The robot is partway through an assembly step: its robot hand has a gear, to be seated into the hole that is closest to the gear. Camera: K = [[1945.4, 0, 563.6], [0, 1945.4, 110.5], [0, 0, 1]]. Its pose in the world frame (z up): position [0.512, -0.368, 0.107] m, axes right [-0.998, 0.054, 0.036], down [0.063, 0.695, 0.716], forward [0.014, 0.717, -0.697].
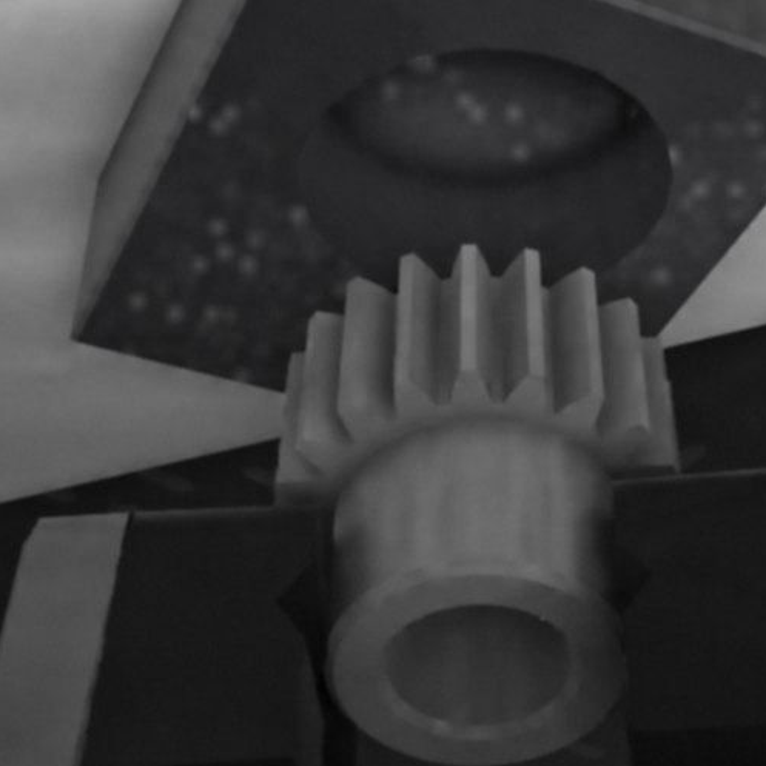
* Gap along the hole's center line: 17 mm
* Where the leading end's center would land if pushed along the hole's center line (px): (477, 184)
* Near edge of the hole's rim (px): (485, 48)
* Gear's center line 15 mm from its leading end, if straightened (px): (480, 622)

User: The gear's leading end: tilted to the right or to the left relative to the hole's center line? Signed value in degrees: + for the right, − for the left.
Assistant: 0

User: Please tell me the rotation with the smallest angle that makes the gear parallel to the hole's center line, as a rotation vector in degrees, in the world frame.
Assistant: [-11, 1, 0]

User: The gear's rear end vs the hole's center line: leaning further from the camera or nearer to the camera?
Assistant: Nearer
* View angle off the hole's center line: 48°

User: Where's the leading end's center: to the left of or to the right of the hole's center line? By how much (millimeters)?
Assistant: Left, 1 mm
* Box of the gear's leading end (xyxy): [286, 244, 669, 528]

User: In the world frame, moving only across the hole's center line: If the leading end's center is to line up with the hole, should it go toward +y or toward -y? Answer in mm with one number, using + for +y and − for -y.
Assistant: 0

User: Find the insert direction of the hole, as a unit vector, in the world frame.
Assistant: [0.00, 0.00, -1.00]
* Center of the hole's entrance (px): (486, 183)
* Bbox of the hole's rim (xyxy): [298, 49, 671, 300]

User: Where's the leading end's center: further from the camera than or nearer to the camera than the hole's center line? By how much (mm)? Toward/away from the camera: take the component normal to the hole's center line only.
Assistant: 0 mm
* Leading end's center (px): (478, 394)
